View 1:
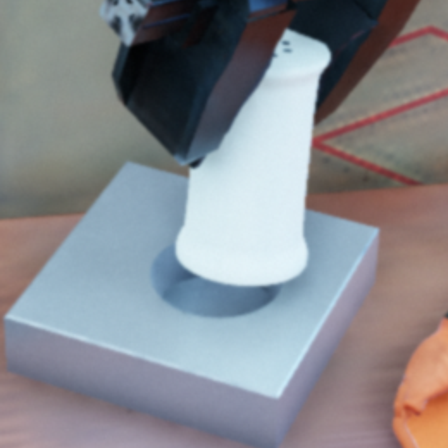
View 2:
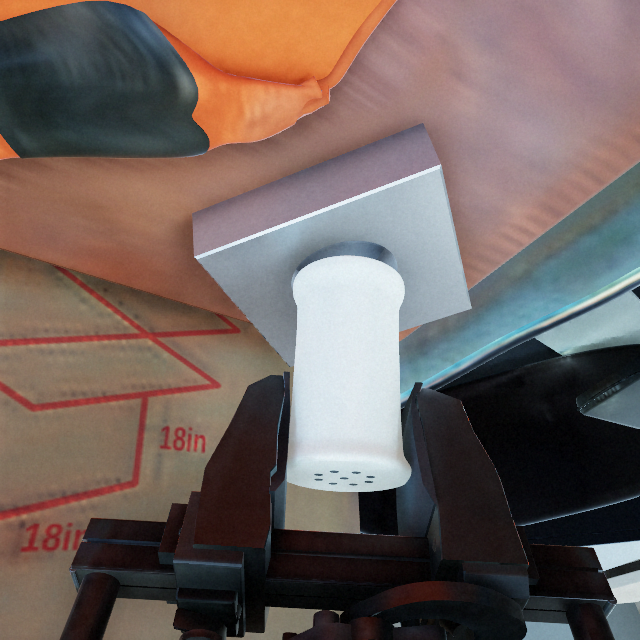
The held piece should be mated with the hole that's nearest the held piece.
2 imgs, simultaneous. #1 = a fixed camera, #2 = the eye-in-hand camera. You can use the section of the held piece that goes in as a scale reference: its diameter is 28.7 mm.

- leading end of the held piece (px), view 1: [240, 258]
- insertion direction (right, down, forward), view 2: [-0.16, -0.81, 0.57]
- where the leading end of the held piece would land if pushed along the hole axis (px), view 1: [239, 285]
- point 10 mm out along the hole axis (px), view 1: [218, 239]
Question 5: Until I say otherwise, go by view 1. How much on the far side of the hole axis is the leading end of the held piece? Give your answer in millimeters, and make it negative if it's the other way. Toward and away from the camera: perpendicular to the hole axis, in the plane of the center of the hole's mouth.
-4
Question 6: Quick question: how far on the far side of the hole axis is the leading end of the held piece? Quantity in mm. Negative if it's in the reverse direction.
-4
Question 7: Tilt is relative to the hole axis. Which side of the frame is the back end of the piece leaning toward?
Right
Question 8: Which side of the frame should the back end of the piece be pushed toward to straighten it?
Left
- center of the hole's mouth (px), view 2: [344, 278]
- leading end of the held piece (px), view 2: [348, 286]
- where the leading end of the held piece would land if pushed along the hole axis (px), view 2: [343, 263]
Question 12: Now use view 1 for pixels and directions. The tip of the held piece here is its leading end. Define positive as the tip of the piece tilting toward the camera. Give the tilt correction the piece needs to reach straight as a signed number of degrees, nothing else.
-13
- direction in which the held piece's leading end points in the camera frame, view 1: [-0.07, 0.91, 0.42]
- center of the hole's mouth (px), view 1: [217, 274]
